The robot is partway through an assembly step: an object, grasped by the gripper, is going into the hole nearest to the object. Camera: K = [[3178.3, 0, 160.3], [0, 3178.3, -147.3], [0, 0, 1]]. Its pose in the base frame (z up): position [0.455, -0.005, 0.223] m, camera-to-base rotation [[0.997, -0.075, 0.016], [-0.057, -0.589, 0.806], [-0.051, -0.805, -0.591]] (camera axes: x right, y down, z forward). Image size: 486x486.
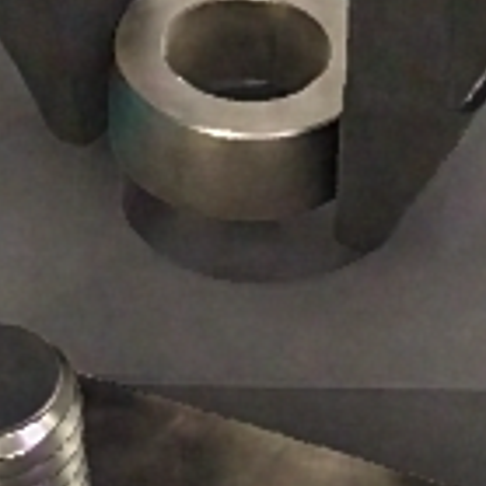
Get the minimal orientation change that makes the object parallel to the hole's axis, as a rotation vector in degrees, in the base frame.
[0, -5, 0]
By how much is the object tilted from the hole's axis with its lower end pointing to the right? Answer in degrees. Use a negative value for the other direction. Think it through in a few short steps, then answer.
Lower end at (241, 132)
10 mm back along its center line: (246, 50)
If it were straight, that would be at (237, 51)
The difference has a component of 9.0 px to the right
At about 10.82 px/mm, that's 9.0 / 10.82 = 0.8 mm
Its rear end leans asin(0.8 / 10) = 5° that way, so its lower end points to the left
Final answer: -5
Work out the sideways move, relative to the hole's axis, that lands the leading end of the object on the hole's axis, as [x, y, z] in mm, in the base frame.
[2.1, -0.7, 0.0]
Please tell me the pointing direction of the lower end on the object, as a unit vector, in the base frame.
[-0.08, 0.00, -1.00]
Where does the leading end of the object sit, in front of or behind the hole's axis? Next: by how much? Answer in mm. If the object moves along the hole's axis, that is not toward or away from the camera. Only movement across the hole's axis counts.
Behind, 0.6 mm
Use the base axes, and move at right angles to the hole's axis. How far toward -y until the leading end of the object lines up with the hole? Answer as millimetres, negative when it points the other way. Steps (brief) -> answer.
Move to the right ≈ 2.1 mm, along [1.00, -0.05, 0.00]
Move away from the viewer ≈ -0.6 mm, along [0.05, 1.00, 0.00]
y: 2.1 × -0.05 + -0.6 × 1.0 = -0.7 mm
Final answer: 0.7
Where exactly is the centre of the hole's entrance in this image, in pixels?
(266, 180)
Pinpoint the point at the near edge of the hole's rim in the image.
(271, 283)
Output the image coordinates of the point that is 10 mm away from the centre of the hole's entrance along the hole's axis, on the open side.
(262, 100)
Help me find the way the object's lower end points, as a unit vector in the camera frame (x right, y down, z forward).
[-0.03, 0.81, 0.59]
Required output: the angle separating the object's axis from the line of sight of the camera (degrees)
49°
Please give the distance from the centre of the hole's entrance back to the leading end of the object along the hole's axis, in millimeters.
5.6 mm
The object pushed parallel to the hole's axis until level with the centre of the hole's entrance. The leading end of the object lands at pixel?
(243, 177)
